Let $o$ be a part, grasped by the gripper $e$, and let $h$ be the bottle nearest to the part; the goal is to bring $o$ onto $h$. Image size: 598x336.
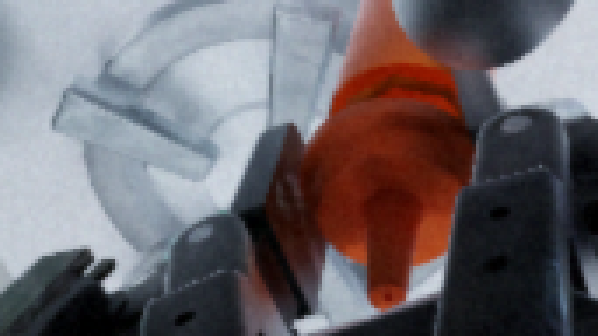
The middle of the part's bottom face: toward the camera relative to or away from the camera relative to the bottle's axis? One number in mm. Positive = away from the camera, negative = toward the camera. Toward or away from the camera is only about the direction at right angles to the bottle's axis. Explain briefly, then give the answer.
Leading end at (393, 172), bottle at (407, 142)
Gap along the axis ≈ 13.7 mm
Pushed straight on, it lands at (398, 130)
Its miss has a component of 11.0 px toward the camera
Scale that way ≈ 3.98 px/mm
Offset = 11.0 / 3.98 = 2.8 mm
Answer: -2.8
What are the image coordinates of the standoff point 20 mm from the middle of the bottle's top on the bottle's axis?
(401, 206)
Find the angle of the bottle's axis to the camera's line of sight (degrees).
36°
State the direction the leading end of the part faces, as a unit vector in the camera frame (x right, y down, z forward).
[-0.04, -0.53, 0.85]
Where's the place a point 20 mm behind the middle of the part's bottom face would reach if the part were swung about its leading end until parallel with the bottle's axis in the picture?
(384, 245)
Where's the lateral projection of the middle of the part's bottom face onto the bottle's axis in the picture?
(403, 184)
